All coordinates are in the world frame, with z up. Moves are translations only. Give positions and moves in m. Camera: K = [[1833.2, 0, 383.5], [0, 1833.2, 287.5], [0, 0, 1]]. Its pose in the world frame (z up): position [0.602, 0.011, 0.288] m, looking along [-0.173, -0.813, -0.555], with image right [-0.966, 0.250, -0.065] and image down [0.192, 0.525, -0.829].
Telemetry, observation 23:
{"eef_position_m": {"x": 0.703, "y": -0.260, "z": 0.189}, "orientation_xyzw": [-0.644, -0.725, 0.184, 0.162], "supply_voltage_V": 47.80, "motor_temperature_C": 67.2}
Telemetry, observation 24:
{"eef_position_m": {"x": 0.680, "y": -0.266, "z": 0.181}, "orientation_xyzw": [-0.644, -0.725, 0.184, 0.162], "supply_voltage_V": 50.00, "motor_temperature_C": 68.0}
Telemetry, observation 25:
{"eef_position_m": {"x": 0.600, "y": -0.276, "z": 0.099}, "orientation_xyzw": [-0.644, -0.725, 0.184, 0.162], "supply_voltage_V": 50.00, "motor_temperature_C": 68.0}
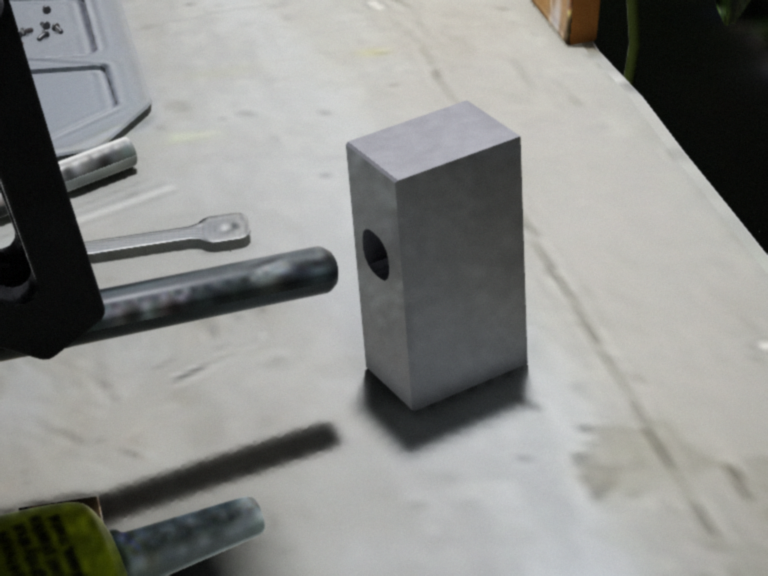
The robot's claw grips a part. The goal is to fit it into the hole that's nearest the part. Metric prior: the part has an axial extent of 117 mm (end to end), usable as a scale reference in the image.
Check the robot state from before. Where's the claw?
{"x": 0.600, "y": -0.276, "z": 0.099}
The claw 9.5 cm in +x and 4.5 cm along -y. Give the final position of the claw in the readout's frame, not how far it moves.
{"x": 0.695, "y": -0.321, "z": 0.099}
